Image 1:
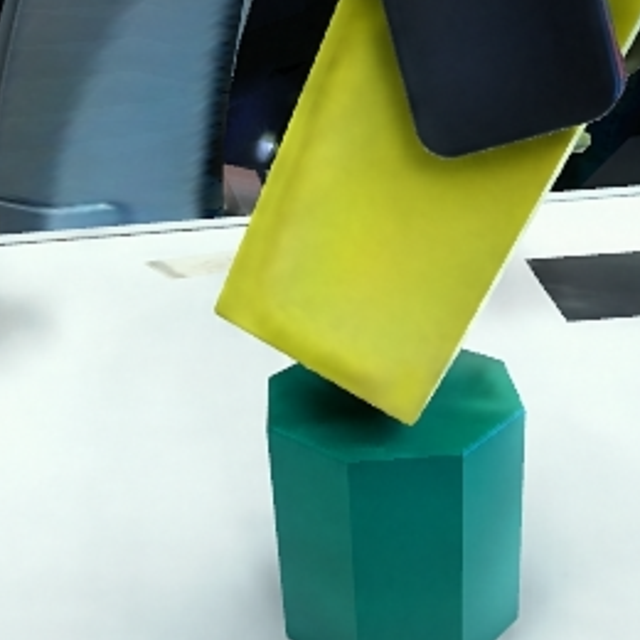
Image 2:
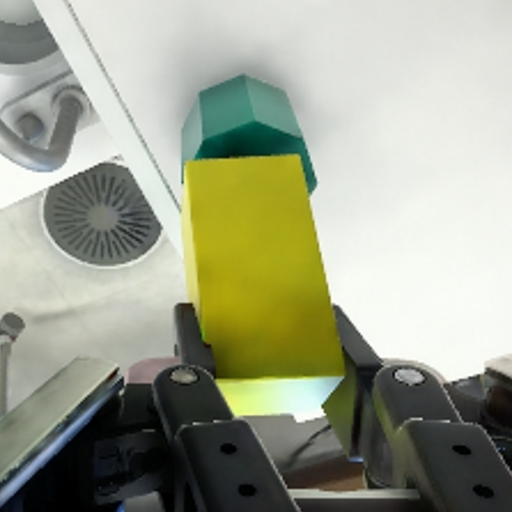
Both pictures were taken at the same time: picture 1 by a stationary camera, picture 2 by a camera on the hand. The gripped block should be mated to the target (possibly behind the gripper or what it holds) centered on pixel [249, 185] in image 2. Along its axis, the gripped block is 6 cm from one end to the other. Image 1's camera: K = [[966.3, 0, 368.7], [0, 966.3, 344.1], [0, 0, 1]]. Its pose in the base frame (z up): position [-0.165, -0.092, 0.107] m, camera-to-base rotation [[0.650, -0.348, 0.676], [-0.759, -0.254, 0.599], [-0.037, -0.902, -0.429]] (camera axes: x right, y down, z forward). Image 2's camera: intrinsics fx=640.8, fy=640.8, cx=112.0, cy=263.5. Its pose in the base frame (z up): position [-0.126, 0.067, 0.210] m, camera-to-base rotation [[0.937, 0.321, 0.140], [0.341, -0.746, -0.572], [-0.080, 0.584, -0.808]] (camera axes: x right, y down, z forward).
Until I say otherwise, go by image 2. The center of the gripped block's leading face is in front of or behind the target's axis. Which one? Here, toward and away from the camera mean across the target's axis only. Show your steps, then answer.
Image 2: leading end at [235, 189], target at [249, 185]
Image 1: leading end at [346, 332], target at [391, 389]
Let g be the gap along the axis, d the offset away from image 2's camera, and s the offset to the right in image 2
s ≈ -4.0 mm
In image 2 it looks 0.3 mm out along the axis: 0.49 g + 0.87 d + 0.02 s = 0.3
In image 1 it looks 8.2 mm out along the axis: 0.88 g - 0.04 d + 0.47 s = 8.2
Solving: g = 11.2 mm, d = -5.9 mm
Final answer: in front
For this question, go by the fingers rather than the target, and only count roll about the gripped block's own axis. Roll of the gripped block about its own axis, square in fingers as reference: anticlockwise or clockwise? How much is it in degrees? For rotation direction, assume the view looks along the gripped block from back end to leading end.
0°
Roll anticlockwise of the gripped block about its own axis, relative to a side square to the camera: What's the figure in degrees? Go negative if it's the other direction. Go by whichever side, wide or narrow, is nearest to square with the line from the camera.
-12
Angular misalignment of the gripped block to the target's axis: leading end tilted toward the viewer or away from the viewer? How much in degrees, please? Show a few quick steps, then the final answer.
Leading end at [235, 189]
50 mm back along its center line: [261, 359]
If it were straight, that would be at [253, 302]
The difference has a component of 72.0 px away from the viewer
At about 3.27 px/mm, that's 72.0 / 3.27 = 22.0 mm
Its back end leans asin(22.0 / 50) = 26° that way, so its leading end points toward the viewer
Final answer: 26° toward
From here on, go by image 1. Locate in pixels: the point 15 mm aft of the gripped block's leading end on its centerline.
[390, 242]
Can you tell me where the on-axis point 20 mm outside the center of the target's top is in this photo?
[388, 263]
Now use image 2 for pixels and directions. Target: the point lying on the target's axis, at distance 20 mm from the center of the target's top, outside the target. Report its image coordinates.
[256, 220]
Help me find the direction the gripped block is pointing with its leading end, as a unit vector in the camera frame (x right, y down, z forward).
[-0.03, -0.88, 0.48]
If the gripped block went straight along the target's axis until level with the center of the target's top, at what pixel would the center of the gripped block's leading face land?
[232, 170]
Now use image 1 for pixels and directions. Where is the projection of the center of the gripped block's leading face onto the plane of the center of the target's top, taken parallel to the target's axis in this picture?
[350, 402]
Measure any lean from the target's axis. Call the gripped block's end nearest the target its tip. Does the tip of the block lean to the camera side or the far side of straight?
It leans to the far side, by 4°.
